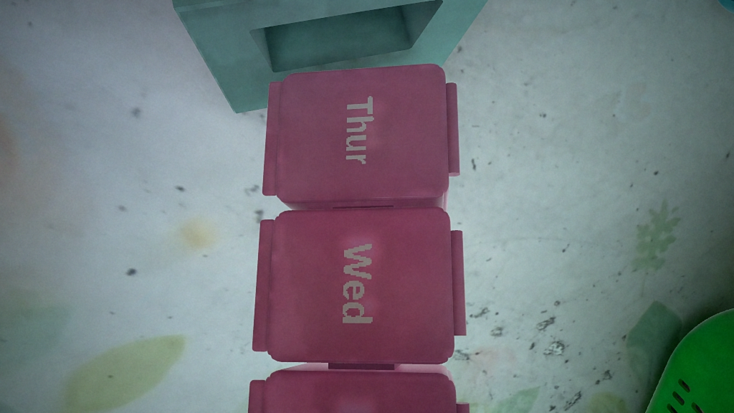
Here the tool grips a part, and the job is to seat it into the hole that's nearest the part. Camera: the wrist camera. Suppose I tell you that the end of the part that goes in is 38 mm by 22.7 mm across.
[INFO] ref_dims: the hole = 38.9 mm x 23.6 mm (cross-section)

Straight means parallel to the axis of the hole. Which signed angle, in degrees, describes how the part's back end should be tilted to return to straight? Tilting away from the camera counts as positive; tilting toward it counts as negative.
+12°
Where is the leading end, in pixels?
[368, 92]
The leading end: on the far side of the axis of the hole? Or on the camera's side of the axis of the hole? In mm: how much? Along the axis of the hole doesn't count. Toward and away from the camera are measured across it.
3 mm to the far side
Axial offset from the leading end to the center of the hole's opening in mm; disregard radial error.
12 mm
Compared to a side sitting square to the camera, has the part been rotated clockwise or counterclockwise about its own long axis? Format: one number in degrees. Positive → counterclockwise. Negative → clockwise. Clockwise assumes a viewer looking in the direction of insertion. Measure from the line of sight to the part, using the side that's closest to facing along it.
+8
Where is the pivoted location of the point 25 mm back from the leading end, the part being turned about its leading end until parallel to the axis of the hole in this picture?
[393, 202]
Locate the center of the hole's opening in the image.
[345, 39]
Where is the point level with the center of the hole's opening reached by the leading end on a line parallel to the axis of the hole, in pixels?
[357, 42]
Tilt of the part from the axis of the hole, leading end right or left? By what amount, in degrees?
12 degrees right
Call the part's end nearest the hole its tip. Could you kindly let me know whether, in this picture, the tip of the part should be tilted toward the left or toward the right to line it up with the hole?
The tip should be tilted toward the left.
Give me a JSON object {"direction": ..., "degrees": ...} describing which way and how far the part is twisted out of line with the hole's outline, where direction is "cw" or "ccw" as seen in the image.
{"direction": "ccw", "degrees": 14}
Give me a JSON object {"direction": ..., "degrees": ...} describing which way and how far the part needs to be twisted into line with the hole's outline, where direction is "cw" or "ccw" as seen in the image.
{"direction": "cw", "degrees": 14}
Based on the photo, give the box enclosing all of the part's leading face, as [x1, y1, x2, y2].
[282, 60, 443, 118]
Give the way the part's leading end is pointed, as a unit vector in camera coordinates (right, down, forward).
[0.01, -0.97, 0.25]
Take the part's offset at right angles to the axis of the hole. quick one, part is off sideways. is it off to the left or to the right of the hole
to the right
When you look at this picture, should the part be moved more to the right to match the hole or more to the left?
left
